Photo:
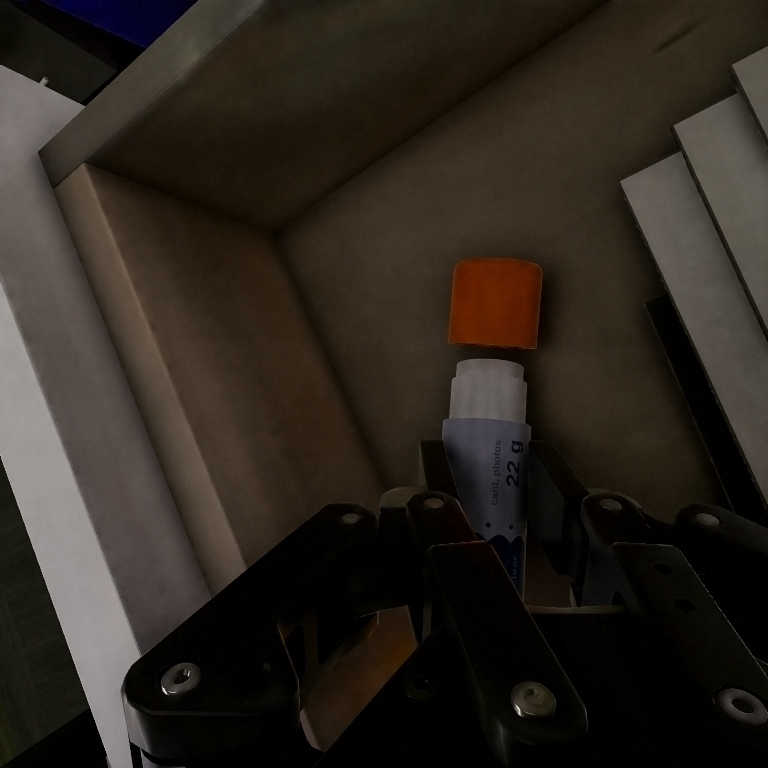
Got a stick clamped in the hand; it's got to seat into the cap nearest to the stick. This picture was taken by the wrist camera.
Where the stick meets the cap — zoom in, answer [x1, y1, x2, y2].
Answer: [310, 230, 640, 560]
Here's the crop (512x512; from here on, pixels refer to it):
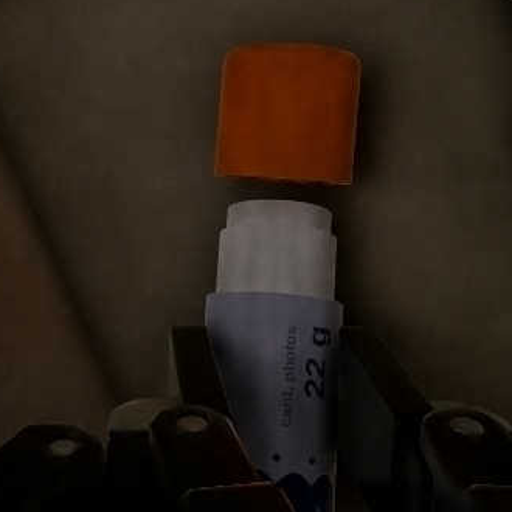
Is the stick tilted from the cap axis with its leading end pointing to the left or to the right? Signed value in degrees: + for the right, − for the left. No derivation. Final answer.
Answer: -1
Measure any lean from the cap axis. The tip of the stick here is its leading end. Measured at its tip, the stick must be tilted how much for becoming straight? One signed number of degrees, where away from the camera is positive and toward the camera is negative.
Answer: -14°
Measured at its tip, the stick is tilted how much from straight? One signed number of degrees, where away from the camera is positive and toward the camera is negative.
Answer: +14°
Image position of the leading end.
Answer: (279, 212)
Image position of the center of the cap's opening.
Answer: (281, 179)
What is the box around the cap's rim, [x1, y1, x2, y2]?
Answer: [221, 175, 343, 184]
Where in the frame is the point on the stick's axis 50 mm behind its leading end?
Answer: (264, 465)
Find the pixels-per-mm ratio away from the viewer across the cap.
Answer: 0.1
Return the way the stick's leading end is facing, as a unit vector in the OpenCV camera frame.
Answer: [0.09, -0.98, 0.19]
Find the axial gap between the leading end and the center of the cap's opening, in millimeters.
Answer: 6.6 mm
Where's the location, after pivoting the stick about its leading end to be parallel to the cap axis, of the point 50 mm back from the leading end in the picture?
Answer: (258, 454)
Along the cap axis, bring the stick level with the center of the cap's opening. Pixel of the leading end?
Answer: (281, 180)
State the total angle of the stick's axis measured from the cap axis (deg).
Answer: 14 degrees
